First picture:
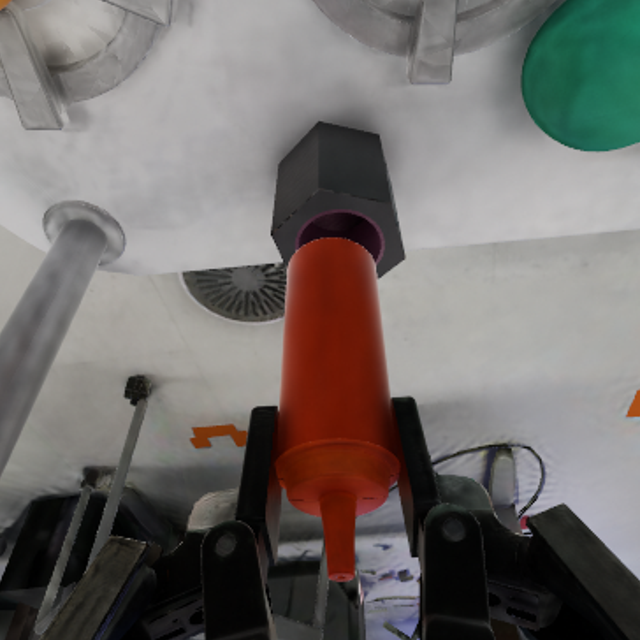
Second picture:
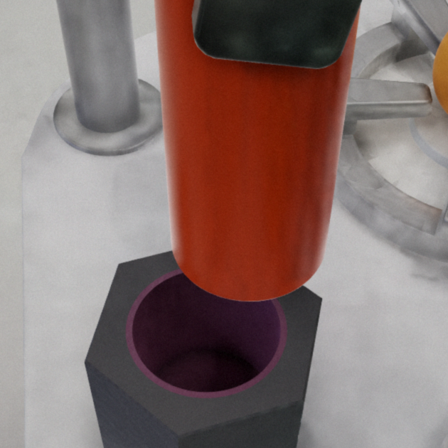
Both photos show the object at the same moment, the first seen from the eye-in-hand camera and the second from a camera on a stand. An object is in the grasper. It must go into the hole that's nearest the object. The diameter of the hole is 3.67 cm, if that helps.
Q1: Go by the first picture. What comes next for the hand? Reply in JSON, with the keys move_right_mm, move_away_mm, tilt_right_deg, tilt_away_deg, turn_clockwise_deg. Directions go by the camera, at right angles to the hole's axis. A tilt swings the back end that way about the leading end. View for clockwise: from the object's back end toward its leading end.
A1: {"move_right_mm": 3.7, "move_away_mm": 9.9, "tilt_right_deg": 0, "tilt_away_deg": -1, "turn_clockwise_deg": 0}
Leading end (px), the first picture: (331, 272)
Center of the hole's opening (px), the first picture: (339, 247)
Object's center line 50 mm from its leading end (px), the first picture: (334, 373)
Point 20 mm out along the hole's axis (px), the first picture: (341, 276)
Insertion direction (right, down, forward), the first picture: [-0.01, -0.71, 0.71]
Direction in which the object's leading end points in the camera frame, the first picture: [-0.01, -0.71, 0.70]
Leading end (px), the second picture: (248, 241)
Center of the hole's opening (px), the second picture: (206, 328)
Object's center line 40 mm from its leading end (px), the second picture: (253, 102)
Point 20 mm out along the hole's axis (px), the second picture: (206, 278)
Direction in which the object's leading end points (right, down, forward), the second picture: [-0.01, 0.56, 0.83]
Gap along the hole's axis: 28.3 mm
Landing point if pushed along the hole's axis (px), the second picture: (245, 313)
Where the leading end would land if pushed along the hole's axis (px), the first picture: (330, 229)
